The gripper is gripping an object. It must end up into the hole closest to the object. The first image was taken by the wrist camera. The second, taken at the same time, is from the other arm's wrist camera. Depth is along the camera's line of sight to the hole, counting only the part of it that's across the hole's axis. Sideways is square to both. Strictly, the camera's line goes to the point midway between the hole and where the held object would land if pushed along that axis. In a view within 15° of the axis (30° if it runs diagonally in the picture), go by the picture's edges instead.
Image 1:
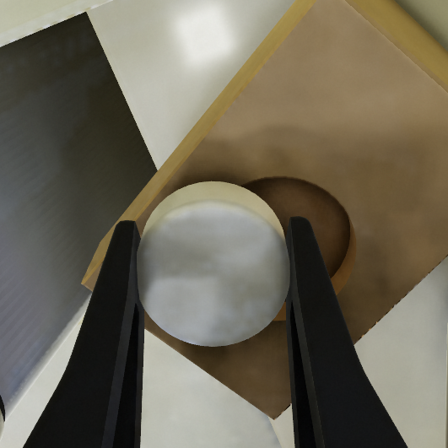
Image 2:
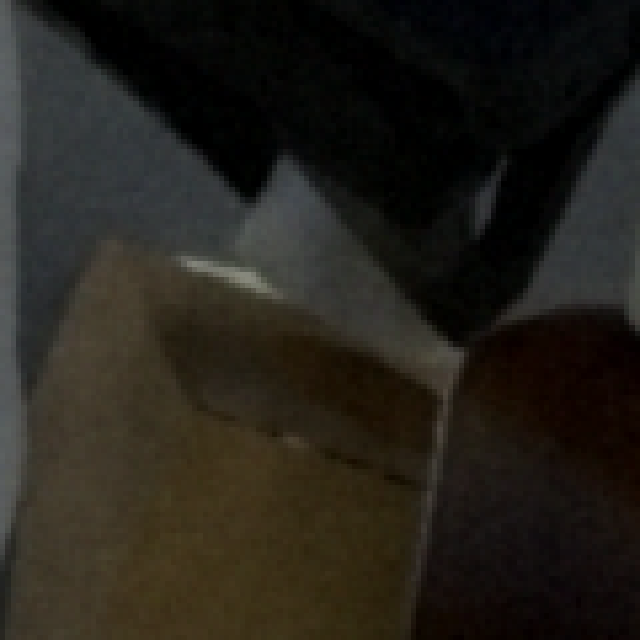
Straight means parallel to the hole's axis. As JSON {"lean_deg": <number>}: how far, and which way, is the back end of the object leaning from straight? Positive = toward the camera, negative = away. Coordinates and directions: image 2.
{"lean_deg": -4}
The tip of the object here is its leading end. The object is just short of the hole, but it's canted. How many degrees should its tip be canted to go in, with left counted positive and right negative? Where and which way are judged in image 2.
-3°
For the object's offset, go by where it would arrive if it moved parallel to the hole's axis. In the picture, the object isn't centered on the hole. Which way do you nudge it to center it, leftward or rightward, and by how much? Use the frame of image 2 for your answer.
Rightward, 11 mm
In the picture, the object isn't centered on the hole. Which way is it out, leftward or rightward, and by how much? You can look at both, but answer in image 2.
Leftward, 11 mm
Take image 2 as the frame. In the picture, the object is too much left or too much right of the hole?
Too much left
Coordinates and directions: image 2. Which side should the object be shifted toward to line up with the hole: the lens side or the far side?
the lens side
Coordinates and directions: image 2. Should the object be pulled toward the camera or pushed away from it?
pulled
